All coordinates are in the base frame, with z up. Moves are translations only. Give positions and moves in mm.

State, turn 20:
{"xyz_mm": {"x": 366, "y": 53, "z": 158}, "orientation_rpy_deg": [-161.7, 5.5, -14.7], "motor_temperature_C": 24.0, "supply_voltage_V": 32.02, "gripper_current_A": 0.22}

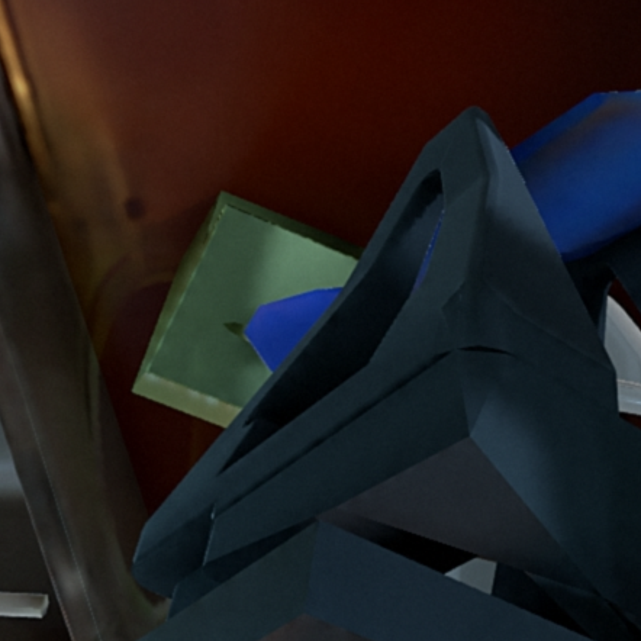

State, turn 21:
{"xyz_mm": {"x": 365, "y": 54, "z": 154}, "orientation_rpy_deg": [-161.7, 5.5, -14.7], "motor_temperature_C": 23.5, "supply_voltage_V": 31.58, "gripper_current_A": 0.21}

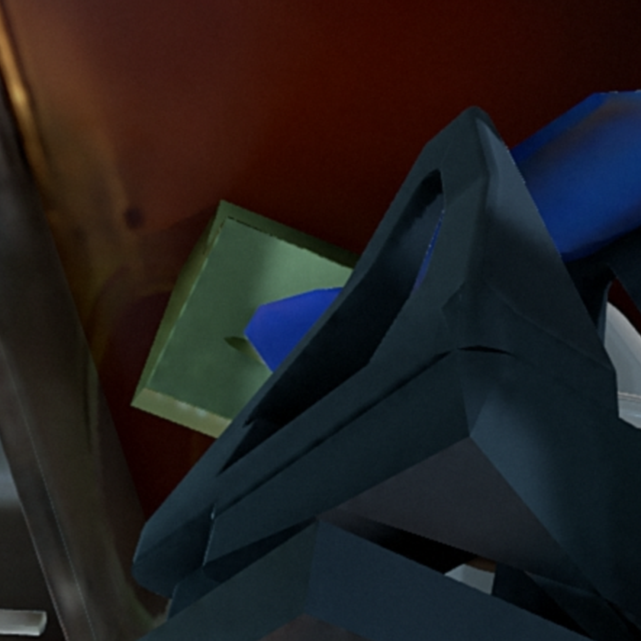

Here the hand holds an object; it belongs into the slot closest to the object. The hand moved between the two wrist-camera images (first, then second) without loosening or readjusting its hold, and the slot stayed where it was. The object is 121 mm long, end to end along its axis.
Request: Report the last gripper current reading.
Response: 0.21 A
